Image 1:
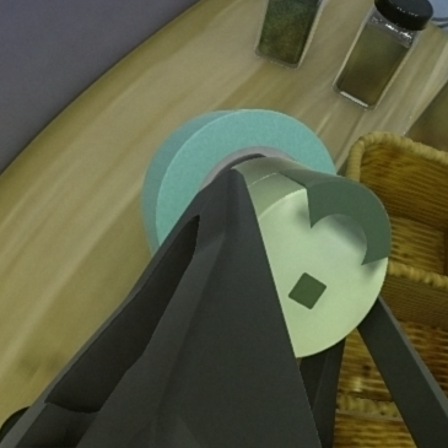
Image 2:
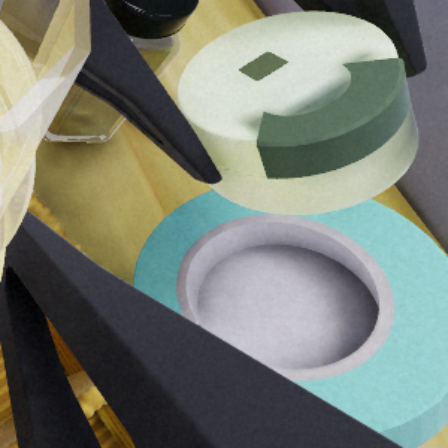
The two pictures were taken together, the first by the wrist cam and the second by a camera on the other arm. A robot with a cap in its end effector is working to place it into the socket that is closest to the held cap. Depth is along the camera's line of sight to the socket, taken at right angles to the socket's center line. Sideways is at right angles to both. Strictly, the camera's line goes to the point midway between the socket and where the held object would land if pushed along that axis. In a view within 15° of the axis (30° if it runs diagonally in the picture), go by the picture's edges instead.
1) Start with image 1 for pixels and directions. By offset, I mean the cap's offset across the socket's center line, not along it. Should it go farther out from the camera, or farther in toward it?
Farther out from the camera, 23.8 mm.
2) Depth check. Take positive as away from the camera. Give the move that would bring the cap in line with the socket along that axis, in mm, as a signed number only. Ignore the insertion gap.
+23.8
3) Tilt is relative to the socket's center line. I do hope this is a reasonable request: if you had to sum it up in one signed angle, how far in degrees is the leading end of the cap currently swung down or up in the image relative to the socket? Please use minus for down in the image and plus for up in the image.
+3°
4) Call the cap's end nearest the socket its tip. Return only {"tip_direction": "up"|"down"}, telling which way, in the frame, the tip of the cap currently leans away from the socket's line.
{"tip_direction": "up"}
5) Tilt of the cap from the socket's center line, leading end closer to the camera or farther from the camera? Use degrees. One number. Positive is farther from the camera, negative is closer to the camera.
1
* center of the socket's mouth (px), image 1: (257, 212)
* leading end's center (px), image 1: (265, 240)
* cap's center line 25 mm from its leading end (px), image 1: (308, 272)
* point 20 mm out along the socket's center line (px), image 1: (279, 223)
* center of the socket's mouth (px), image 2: (272, 289)
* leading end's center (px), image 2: (293, 141)
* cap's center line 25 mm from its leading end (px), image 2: (276, 82)
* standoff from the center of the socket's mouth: 55.6 mm
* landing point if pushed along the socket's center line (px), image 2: (316, 234)
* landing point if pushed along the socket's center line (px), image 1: (205, 204)
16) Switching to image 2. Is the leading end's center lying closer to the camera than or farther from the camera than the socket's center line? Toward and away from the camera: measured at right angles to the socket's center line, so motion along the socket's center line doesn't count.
farther
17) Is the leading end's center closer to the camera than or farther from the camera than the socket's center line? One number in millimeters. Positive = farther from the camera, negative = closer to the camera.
18.7
